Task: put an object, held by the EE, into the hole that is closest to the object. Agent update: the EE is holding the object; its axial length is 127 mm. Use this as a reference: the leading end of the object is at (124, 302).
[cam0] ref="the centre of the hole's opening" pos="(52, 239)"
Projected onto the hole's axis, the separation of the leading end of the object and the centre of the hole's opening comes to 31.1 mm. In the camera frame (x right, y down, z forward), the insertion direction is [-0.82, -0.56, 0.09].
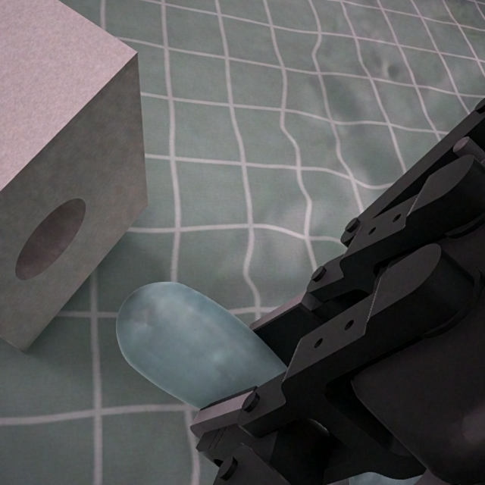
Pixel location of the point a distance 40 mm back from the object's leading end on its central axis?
(229, 371)
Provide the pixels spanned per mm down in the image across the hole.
3.2
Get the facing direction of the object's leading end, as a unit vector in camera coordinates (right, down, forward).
[-0.84, -0.54, 0.04]
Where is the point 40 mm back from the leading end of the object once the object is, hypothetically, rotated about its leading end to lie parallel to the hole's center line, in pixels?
(227, 375)
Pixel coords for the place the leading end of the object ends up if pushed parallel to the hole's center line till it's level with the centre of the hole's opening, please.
(46, 247)
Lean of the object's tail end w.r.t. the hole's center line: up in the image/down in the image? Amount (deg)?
up, 2°
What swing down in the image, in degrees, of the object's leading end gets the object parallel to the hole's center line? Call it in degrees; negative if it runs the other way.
-2
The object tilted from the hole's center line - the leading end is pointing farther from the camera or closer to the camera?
closer
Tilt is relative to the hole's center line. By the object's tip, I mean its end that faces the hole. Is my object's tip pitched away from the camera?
No.
